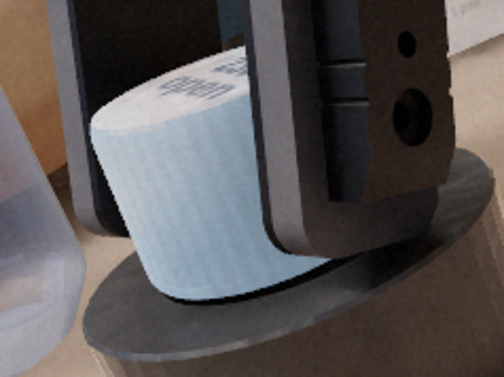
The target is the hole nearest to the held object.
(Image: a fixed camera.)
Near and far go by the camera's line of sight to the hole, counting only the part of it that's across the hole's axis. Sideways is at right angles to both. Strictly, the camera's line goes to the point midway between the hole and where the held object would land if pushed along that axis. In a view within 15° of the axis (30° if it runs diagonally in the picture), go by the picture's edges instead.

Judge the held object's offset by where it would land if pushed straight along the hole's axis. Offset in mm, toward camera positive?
1 mm
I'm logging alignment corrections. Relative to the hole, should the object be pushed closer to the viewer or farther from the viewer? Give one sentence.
It should be pushed farther from the viewer.
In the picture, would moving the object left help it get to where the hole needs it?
No
